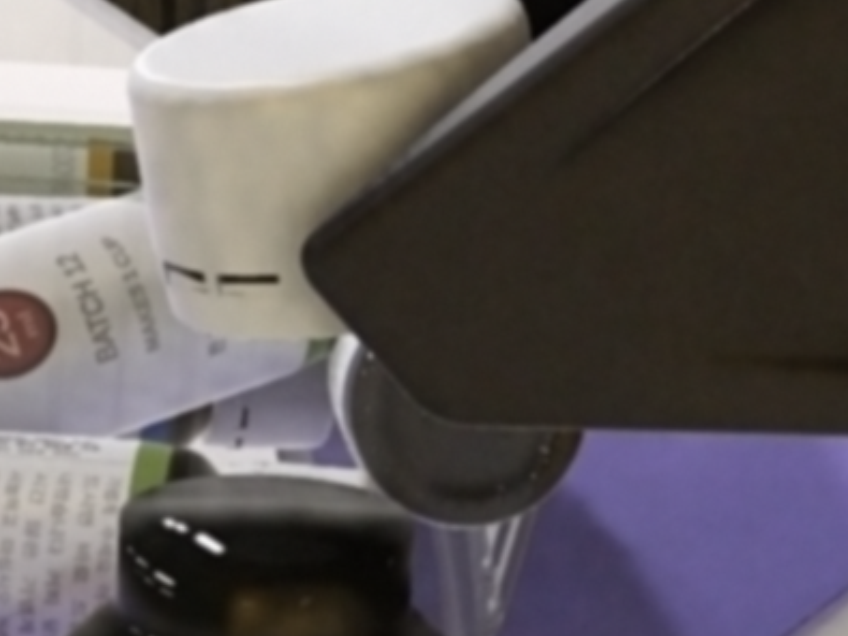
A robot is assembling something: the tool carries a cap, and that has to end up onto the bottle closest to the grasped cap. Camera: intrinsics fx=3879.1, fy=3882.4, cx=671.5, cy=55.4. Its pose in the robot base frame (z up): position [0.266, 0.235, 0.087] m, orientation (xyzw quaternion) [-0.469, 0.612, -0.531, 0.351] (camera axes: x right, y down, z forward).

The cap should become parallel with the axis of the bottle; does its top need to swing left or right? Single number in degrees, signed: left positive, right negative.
-13
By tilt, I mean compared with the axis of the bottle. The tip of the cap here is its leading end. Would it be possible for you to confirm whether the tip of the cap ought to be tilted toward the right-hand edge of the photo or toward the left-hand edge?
It ought to be tilted toward the left-hand edge.
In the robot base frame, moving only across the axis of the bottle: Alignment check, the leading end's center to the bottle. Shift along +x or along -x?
+x
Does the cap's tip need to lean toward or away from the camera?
It needs to lean toward the camera.
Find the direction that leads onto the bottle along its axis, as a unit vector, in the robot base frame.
[0.00, 0.00, -1.00]
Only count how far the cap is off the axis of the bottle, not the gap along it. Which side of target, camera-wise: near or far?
Near.
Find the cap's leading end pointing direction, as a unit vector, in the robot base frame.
[-0.01, -0.23, -0.97]
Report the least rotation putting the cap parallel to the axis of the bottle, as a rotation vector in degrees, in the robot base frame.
[13, 0, 0]
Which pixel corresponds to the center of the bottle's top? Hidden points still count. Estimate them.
(268, 518)
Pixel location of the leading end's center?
(367, 272)
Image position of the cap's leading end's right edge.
(564, 238)
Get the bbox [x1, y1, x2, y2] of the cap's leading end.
[170, 207, 562, 343]
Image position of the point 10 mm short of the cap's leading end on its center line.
(333, 92)
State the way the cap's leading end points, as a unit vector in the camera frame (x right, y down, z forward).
[0.15, 0.96, 0.25]
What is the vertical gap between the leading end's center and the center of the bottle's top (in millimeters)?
14.6 mm
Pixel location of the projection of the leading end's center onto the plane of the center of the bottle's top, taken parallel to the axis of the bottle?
(352, 534)
